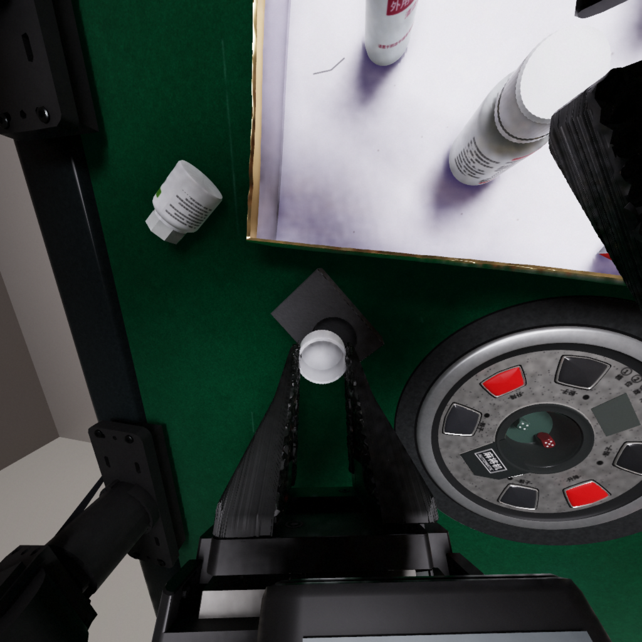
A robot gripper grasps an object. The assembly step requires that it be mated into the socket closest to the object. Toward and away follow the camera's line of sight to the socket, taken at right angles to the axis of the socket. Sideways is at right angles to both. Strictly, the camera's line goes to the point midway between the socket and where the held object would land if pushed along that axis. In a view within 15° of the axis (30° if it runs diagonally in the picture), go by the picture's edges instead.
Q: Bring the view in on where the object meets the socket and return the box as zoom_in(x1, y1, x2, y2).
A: zoom_in(270, 290, 370, 390)
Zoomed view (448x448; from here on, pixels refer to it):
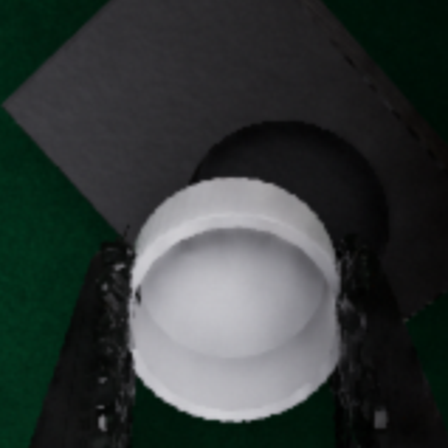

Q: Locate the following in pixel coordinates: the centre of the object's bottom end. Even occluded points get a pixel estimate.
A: (233, 270)

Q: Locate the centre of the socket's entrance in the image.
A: (284, 220)

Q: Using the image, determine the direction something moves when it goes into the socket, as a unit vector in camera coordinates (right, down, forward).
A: [0.18, -0.25, 0.95]

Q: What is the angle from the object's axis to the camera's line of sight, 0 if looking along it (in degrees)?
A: 25.5 deg

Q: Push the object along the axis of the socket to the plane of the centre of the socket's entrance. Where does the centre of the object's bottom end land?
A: (263, 208)

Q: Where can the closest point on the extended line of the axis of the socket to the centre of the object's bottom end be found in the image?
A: (259, 285)

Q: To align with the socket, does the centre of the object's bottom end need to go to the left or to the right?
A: Right

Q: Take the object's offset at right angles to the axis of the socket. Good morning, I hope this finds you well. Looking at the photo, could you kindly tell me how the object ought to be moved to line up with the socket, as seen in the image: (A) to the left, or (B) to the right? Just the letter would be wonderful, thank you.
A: B

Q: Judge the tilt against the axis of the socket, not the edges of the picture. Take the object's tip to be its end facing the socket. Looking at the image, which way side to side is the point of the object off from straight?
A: Left

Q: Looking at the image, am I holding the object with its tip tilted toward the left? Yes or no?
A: Yes
